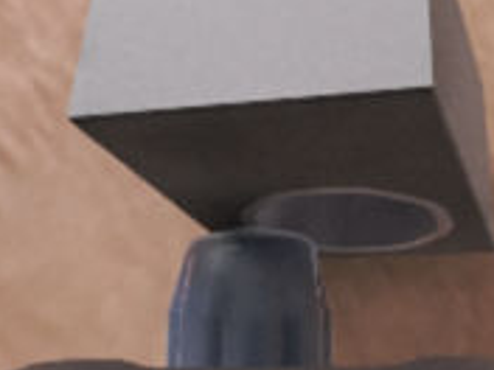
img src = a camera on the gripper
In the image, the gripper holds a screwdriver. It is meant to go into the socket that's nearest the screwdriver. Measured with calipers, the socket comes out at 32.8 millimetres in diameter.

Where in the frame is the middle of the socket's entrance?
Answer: [346, 222]

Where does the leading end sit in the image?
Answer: [251, 225]

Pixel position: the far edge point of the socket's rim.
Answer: [342, 247]

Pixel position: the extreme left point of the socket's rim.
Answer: [255, 218]

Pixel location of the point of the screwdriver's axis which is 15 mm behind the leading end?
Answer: [250, 317]

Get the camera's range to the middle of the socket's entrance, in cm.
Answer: 17.0 cm

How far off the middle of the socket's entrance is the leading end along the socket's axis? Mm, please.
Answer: 2.0 mm

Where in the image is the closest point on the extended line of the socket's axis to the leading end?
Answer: [346, 233]

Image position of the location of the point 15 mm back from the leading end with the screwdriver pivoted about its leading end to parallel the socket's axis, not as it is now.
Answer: [245, 316]

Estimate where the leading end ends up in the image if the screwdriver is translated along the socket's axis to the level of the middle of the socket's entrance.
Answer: [252, 214]

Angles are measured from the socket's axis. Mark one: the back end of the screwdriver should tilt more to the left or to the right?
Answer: left

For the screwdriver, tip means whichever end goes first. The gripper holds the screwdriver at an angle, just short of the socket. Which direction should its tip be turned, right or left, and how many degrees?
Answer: Right, 3 degrees

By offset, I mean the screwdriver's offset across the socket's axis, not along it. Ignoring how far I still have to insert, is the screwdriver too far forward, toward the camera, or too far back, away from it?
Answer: It's too far forward.

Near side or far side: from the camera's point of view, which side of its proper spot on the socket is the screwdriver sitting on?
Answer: Near side

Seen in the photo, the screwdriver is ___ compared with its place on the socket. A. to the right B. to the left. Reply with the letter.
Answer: B

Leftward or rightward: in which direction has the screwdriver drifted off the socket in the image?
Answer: Leftward

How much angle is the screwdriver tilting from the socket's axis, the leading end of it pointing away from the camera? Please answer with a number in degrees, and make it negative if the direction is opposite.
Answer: -16

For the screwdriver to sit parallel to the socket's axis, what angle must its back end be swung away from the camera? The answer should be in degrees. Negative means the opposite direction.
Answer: -16
